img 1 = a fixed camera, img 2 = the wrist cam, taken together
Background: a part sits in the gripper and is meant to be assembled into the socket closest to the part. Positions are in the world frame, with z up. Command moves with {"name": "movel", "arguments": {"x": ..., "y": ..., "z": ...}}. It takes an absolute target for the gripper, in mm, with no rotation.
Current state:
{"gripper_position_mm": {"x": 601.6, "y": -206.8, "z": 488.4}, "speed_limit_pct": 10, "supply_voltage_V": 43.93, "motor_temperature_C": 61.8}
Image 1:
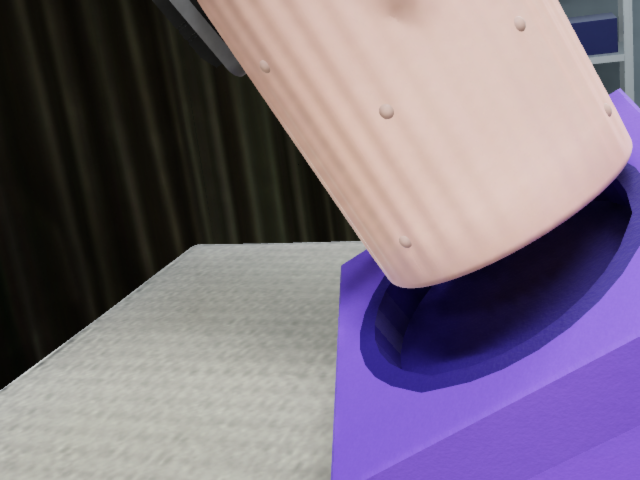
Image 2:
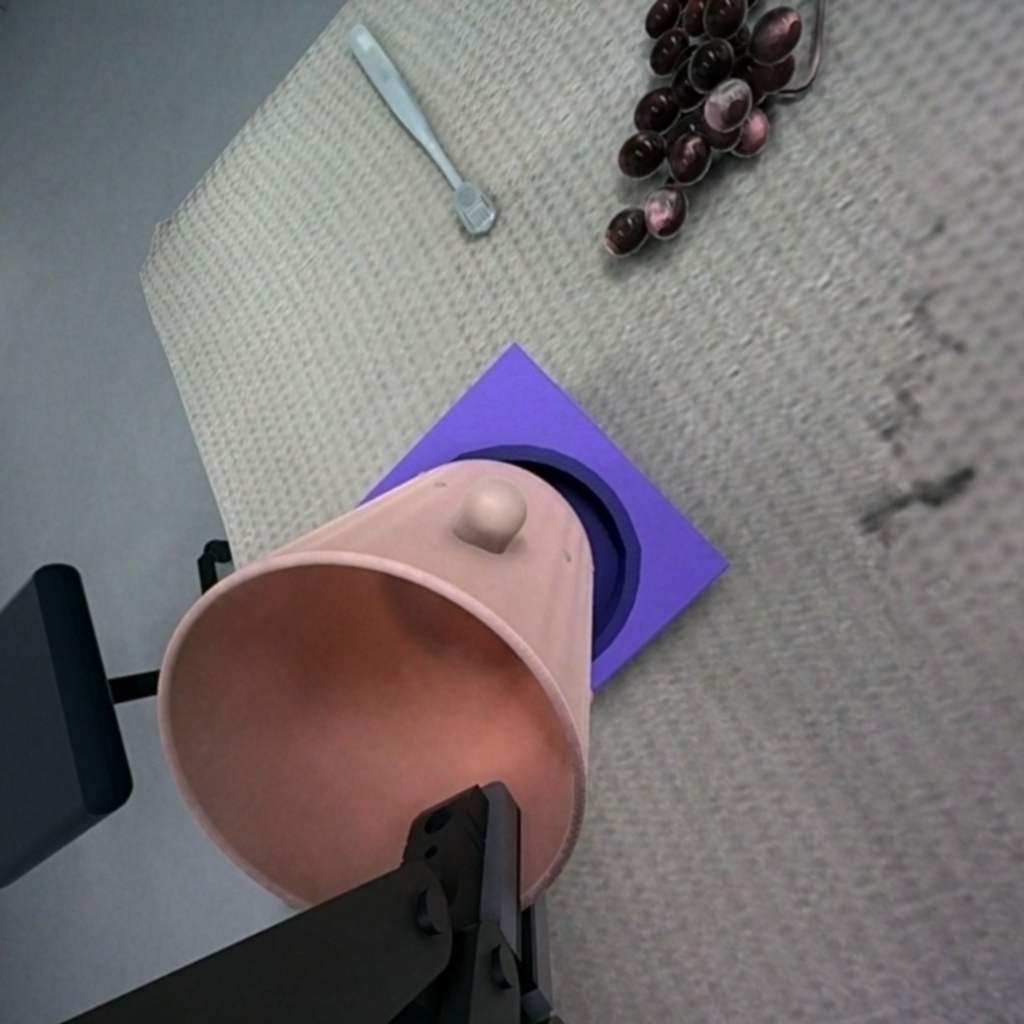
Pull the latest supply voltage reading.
43.93 V

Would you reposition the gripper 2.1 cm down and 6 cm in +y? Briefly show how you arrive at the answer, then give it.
Now at {"x": 601.6, "y": -206.8, "z": 488.4}
Move by {"x": 0.0, "y": 60.0, "z": -21.0}
x: 601.6 + 0.0 = 601.6
y: -206.8 + 60.0 = -146.8
z: 488.4 - 21.0 = 467.4
Answer: {"name": "movel", "arguments": {"x": 601.6, "y": -146.8, "z": 467.4}}
